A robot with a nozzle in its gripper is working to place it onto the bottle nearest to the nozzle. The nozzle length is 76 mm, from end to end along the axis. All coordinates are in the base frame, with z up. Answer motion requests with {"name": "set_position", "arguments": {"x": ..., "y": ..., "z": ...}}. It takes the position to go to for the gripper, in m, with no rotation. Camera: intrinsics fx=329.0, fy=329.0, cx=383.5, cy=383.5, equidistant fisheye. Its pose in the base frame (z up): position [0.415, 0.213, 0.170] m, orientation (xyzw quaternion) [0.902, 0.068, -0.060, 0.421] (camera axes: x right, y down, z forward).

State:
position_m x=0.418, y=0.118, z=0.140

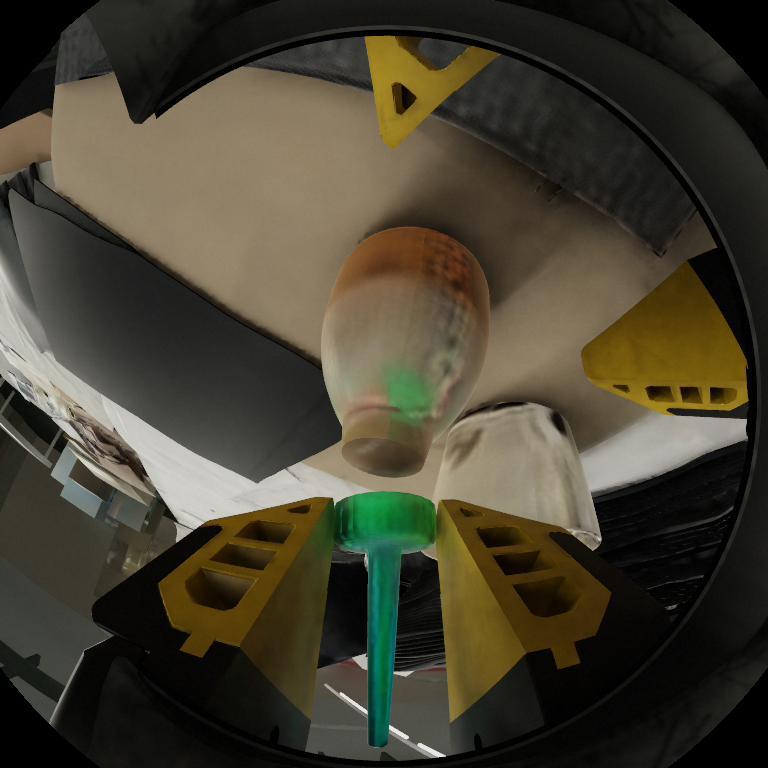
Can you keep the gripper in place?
{"name": "set_position", "arguments": {"x": 0.418, "y": 0.118, "z": 0.140}}
